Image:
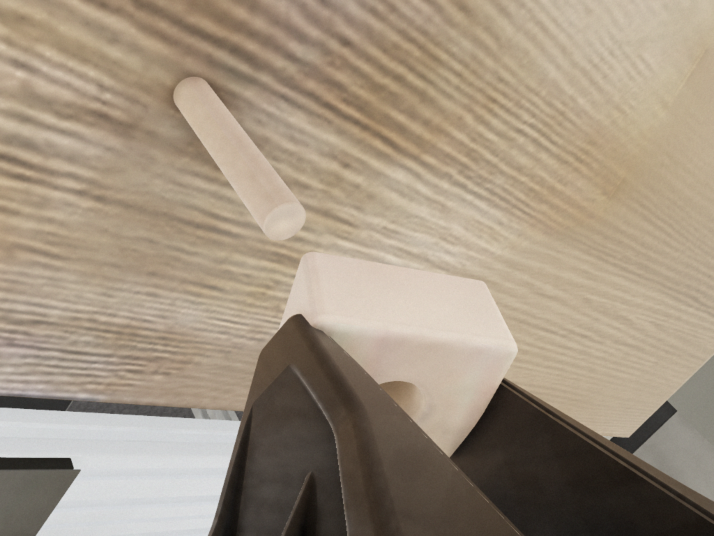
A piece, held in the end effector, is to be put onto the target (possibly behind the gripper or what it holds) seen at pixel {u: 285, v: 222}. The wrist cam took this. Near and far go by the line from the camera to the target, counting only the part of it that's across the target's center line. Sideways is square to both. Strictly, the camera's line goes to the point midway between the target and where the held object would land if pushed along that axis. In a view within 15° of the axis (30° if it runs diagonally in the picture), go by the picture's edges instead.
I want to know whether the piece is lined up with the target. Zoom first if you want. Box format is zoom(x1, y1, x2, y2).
zoom(230, 100, 590, 460)
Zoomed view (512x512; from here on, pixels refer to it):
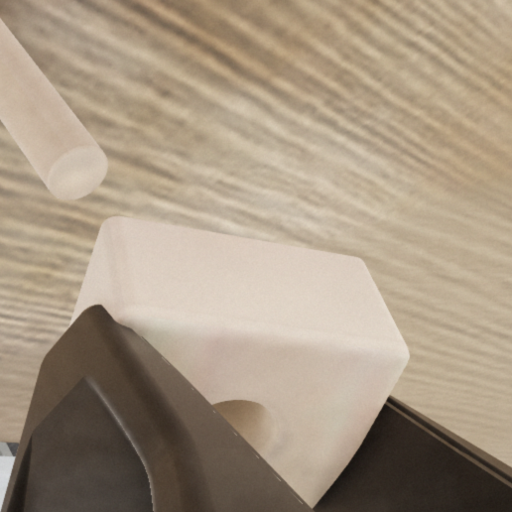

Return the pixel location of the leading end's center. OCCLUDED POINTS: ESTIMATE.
[199, 338]

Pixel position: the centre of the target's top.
[79, 174]

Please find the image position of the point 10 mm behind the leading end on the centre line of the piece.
[216, 401]

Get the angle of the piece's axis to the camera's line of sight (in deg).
43 degrees

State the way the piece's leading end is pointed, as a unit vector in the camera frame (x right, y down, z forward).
[-0.16, -0.58, 0.80]

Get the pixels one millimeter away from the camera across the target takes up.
5.3

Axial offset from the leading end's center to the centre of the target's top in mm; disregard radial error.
30.5 mm

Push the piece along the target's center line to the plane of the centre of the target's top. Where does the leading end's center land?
[83, 177]

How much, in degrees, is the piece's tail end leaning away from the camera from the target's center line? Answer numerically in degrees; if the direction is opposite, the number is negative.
-17

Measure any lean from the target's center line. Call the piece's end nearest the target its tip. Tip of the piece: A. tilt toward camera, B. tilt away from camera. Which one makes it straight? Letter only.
A

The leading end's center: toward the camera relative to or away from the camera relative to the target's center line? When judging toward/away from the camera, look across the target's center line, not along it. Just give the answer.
away

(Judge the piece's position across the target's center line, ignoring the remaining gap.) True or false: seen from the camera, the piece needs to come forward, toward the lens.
True

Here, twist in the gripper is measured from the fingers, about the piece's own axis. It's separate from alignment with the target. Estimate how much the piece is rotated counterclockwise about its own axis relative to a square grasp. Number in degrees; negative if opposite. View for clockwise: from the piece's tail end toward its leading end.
10

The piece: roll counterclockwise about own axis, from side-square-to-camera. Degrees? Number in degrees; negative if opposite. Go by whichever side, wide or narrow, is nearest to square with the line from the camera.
-30

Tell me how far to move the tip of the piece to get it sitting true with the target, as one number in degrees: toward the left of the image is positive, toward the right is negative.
14°

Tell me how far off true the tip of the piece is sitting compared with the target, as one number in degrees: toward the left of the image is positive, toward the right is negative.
-14°
